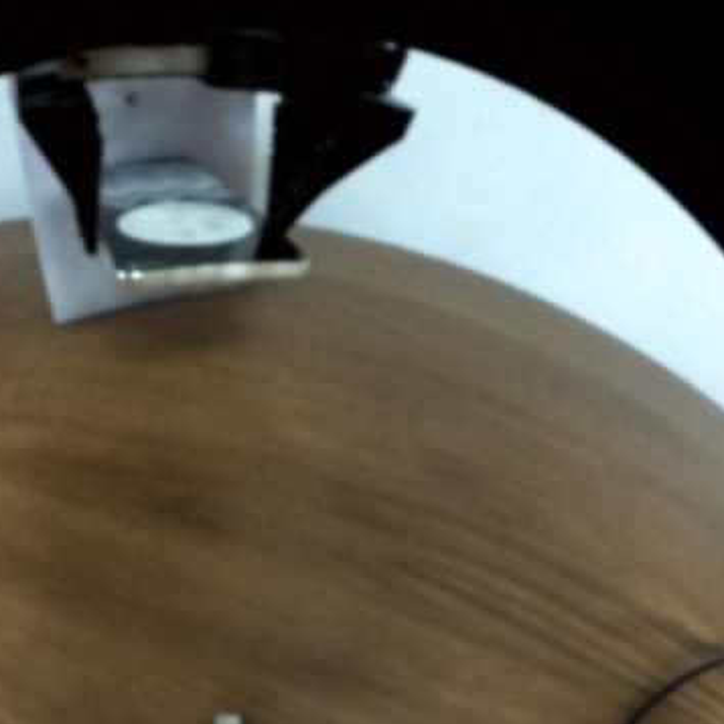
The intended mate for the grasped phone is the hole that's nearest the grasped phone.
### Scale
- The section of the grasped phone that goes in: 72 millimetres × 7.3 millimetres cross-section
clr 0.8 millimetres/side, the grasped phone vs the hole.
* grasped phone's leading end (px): x=134, y=168
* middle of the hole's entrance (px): x=137, y=168
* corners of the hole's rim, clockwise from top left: x=74, y=173, x=197, y=155, x=197, y=168, x=76, y=186

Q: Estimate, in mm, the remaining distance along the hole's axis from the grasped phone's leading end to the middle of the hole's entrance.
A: Can't tell exactly when looking along the axis: probably 0 to 20 mm. A look from the side would help.
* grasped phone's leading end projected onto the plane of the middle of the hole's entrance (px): x=134, y=168
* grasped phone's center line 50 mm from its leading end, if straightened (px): x=151, y=178

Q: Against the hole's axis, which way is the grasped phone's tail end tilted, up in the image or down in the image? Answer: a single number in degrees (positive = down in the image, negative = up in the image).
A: 6

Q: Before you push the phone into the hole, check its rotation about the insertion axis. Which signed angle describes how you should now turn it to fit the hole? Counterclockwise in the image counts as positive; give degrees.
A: +3°

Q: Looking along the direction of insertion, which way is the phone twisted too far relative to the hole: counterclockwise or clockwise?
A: clockwise
